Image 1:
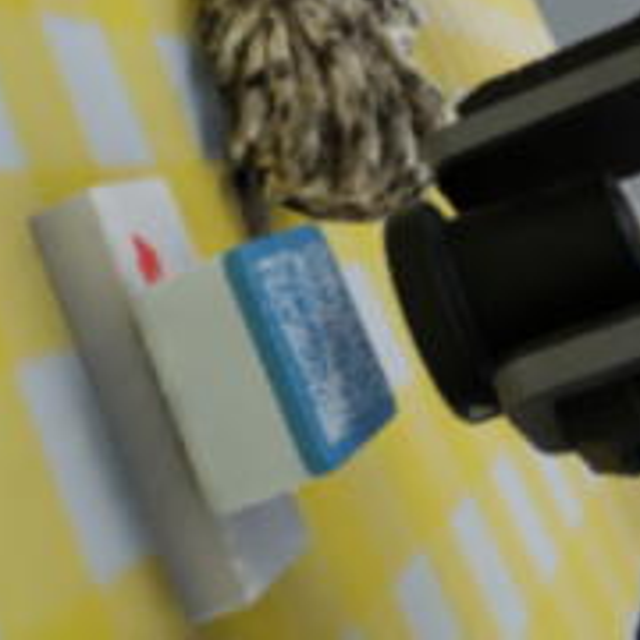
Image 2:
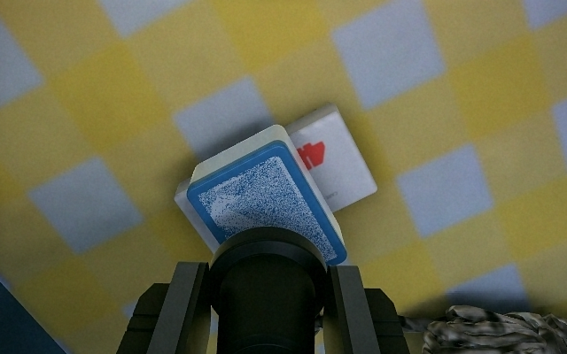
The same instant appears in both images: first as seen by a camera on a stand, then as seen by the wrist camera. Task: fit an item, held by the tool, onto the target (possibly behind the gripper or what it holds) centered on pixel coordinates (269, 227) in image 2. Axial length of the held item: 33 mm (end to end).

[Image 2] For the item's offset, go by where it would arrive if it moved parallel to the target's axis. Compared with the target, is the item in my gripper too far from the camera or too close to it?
It's too far from the camera.

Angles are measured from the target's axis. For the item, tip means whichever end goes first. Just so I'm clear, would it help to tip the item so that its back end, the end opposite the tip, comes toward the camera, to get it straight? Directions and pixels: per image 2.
Yes

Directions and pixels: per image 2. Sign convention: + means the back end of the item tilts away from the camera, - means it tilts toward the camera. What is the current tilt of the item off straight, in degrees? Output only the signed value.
+2.1
